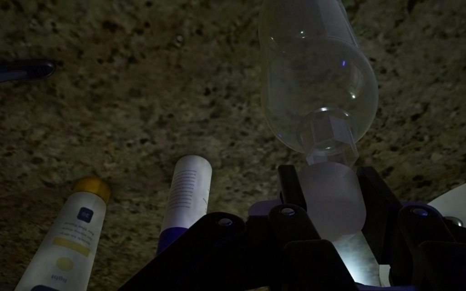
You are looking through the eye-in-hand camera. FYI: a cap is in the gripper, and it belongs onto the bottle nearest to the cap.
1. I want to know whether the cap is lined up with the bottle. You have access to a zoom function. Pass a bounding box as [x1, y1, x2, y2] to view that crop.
[240, 100, 390, 250]
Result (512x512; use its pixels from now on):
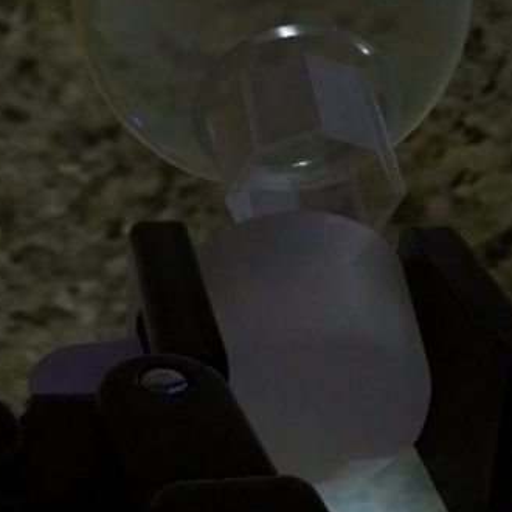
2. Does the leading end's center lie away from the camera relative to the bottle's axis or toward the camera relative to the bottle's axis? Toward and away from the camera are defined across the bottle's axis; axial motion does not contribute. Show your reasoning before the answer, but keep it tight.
Leading end at (287, 297), bottle at (315, 196)
Gap along the axis ≈ 15.0 mm
Pushed straight on, it lands at (270, 214)
Its miss has a component of 7.8 px away from the camera
Scale that way ≈ 5.81 px/mm
Offset = 7.8 / 5.81 = 1.3 mm
Answer: Away
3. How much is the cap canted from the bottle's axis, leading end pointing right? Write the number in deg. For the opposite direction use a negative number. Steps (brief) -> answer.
Leading end at (287, 297)
10 mm back along its center line: (298, 358)
If it were straight, that would be at (299, 358)
The difference has a component of 0.7 px left
At about 8.87 px/mm, that's 0.7 / 8.87 = 0.1 mm
Its back end leans asin(0.1 / 10) = 1° that way, so its leading end points right
Answer: 1
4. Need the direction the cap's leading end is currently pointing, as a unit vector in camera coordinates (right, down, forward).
[0.04, -0.62, 0.78]
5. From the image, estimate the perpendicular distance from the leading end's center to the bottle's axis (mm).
6.1 mm
